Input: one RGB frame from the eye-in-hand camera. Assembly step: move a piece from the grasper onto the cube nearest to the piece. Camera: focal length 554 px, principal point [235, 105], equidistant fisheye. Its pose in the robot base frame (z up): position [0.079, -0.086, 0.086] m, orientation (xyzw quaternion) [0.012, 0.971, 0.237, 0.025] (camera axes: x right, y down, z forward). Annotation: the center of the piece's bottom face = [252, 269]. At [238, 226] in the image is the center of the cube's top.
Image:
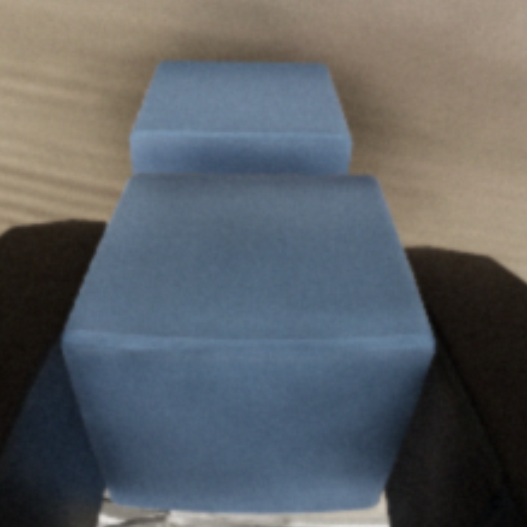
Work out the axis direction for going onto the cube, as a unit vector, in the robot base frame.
[0.00, 0.00, -1.00]
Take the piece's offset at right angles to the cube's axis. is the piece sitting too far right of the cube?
yes
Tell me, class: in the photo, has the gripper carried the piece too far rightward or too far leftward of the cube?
It has carried it too far rightward.
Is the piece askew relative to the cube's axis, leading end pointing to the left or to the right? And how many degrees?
0 degrees
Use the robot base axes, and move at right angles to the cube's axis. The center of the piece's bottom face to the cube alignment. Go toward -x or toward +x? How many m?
0.002 m +x
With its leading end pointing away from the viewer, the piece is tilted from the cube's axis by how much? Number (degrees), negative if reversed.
5
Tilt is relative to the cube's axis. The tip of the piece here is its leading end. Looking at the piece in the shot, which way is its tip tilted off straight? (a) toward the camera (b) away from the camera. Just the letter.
b
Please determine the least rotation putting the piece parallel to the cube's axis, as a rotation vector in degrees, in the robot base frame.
[-5, 1, 0]
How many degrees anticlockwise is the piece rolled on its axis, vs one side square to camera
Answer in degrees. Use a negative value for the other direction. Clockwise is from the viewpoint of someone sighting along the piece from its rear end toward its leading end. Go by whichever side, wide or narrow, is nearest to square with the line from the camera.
0
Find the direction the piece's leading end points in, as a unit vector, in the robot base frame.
[0.01, 0.09, -1.00]
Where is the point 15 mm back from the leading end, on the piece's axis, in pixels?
[250, 356]
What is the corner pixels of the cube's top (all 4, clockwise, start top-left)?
[124, 134], [355, 140], [331, 297], [144, 291]
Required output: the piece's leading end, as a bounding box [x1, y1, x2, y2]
[127, 169, 380, 344]
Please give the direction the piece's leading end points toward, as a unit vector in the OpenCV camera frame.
[0.03, -0.38, 0.93]
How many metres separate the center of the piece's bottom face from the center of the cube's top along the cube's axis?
0.009 m
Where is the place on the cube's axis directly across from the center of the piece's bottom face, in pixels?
[235, 270]
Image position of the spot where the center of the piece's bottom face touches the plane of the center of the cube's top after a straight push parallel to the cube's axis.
[253, 225]
